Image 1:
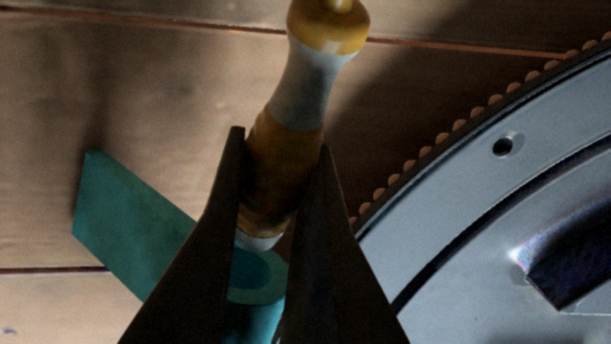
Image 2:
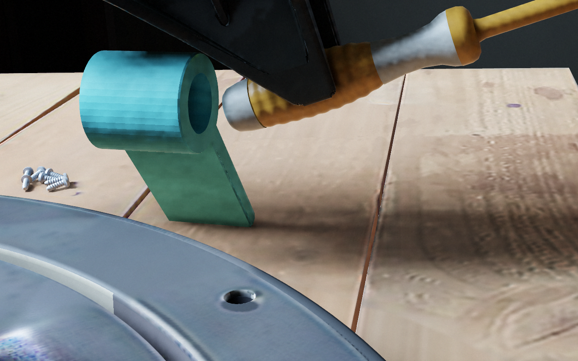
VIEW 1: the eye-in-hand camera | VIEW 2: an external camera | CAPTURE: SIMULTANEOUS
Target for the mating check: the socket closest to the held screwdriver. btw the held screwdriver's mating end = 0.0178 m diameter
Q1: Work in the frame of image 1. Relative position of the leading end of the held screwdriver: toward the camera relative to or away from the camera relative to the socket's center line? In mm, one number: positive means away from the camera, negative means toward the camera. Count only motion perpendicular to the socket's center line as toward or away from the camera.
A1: 2.3
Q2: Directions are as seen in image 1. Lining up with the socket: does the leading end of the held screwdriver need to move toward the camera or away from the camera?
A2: Toward
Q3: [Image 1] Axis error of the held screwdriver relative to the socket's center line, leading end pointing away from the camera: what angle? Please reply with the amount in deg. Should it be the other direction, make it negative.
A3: 19
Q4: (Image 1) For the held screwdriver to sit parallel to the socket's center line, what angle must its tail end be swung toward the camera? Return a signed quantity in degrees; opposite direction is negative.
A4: -19
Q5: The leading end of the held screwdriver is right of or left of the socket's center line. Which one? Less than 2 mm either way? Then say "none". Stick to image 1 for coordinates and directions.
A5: none
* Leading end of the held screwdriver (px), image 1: [251, 235]
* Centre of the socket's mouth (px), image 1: [239, 267]
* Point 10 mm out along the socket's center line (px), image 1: [249, 238]
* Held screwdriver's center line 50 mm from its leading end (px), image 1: [298, 103]
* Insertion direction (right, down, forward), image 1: [-0.30, 0.84, 0.44]
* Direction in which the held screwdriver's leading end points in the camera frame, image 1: [-0.27, 0.65, 0.71]
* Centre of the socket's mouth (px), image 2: [200, 103]
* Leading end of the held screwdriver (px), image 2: [228, 112]
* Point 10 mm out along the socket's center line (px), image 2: [230, 104]
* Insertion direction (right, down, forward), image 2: [-0.95, -0.06, 0.30]
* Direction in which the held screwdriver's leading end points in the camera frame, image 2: [-0.92, 0.27, 0.29]
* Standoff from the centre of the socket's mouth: 9.6 mm
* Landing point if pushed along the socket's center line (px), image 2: [199, 110]
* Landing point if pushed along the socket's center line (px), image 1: [242, 263]
